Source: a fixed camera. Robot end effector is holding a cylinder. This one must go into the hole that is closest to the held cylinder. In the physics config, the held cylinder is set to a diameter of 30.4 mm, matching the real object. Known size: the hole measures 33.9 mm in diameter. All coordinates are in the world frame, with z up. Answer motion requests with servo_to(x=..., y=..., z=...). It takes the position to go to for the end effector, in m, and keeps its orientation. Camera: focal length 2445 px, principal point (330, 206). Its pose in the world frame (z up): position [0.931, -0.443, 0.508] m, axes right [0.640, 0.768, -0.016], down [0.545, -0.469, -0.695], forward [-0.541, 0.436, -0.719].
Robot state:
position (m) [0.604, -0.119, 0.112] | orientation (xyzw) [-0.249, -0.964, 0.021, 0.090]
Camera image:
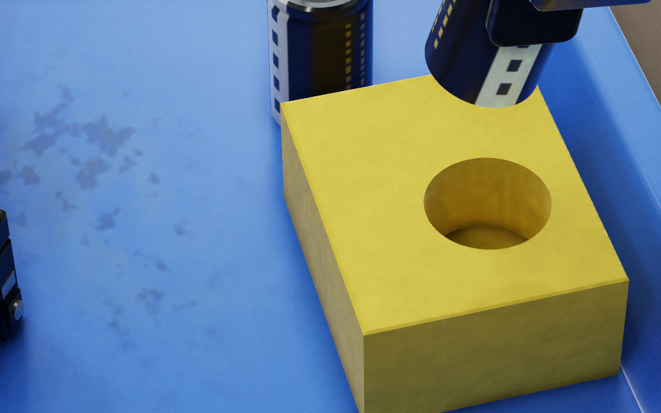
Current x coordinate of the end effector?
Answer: 0.604
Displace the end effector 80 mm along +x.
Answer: servo_to(x=0.684, y=-0.119, z=0.112)
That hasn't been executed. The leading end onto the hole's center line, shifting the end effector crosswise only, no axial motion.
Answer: servo_to(x=0.613, y=-0.123, z=0.112)
